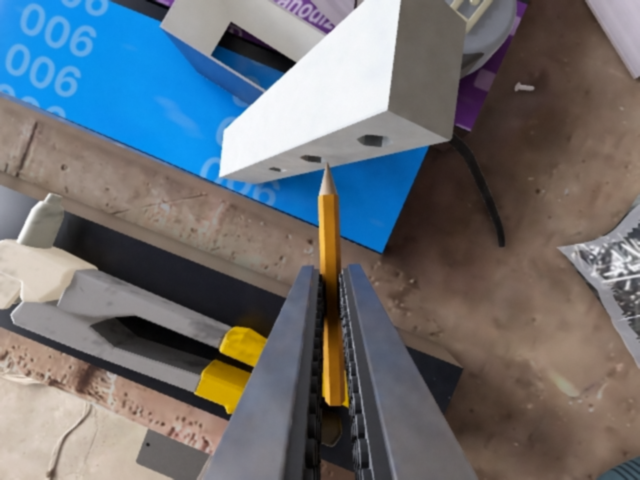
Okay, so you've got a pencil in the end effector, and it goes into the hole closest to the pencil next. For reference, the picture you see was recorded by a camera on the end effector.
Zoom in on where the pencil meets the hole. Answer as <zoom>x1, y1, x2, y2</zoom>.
<zoom>280, 120, 400, 240</zoom>
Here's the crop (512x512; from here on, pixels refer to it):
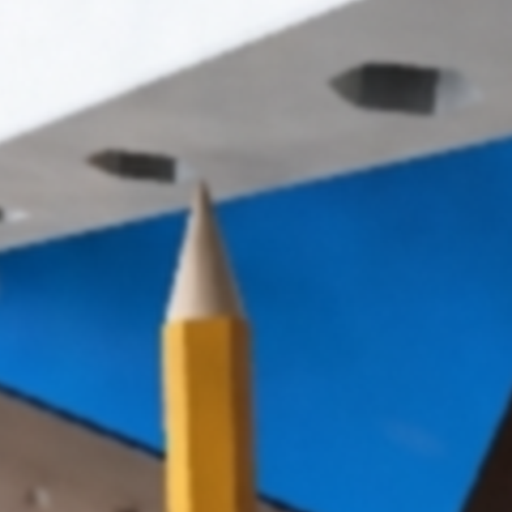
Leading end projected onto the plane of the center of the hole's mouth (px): [203, 164]
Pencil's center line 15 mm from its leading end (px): [207, 358]
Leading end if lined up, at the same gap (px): [140, 184]
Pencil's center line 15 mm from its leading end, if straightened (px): [181, 357]
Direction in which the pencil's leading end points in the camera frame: [-0.03, -1.00, -0.03]
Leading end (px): [201, 182]
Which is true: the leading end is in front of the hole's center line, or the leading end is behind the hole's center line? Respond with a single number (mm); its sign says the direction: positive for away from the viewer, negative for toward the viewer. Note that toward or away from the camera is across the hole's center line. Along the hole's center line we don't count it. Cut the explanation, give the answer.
-4
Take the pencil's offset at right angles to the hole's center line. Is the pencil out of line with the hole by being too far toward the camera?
Yes
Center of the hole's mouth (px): [142, 167]
